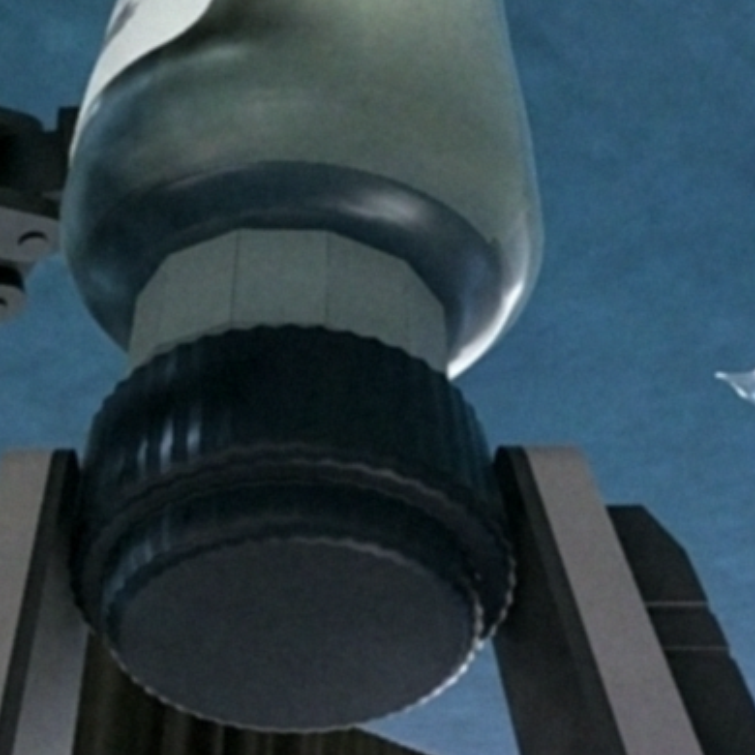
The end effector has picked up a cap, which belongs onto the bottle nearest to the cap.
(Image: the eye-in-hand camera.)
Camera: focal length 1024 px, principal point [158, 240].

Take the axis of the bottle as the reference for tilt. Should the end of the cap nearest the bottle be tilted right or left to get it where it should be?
right
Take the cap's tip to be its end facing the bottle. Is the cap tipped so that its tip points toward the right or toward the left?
Its tip points toward the left.
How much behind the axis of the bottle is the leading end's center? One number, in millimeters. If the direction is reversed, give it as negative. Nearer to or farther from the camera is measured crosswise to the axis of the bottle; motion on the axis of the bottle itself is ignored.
-2
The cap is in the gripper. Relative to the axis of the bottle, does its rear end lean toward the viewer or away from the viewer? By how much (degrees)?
Toward, 12 deg
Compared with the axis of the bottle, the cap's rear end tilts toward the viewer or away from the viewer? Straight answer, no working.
Toward
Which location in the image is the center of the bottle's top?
[284, 415]
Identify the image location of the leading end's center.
[281, 467]
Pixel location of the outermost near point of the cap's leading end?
[284, 318]
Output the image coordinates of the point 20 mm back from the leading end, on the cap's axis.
[292, 642]
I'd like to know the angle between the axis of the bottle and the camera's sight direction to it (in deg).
59 deg
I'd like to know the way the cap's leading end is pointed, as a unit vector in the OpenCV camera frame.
[0.05, -0.61, 0.79]
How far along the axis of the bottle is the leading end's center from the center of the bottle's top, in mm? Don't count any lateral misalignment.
7 mm
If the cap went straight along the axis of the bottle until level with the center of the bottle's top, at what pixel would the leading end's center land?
[284, 407]
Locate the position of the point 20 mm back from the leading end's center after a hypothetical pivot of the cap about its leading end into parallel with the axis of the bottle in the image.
[272, 662]
